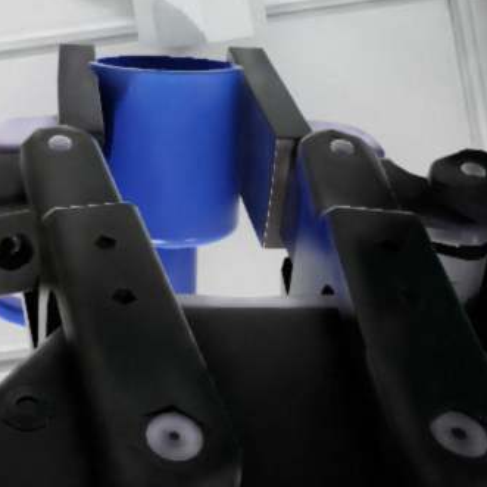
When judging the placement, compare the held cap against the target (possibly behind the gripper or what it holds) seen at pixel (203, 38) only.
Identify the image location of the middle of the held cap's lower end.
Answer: (164, 62)
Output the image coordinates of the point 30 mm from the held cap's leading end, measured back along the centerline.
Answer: (161, 219)
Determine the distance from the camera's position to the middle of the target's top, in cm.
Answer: 17.2 cm
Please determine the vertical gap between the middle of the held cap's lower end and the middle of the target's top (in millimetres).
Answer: 3.3 mm
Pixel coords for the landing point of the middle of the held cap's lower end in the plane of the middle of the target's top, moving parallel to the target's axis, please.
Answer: (162, 45)
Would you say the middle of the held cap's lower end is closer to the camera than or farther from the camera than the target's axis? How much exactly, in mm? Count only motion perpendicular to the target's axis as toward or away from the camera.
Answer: Unclear from this view: somewhere between 13.0 mm closer and 3.0 mm farther. I'd look again from closer, or from another side.
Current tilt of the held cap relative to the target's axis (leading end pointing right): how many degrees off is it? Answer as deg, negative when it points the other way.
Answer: 10
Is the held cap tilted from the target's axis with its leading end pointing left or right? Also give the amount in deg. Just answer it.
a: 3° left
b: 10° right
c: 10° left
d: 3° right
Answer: b
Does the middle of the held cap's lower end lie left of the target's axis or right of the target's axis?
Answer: Left
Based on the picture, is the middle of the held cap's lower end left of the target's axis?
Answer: Yes
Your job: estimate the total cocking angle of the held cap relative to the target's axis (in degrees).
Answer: 10°
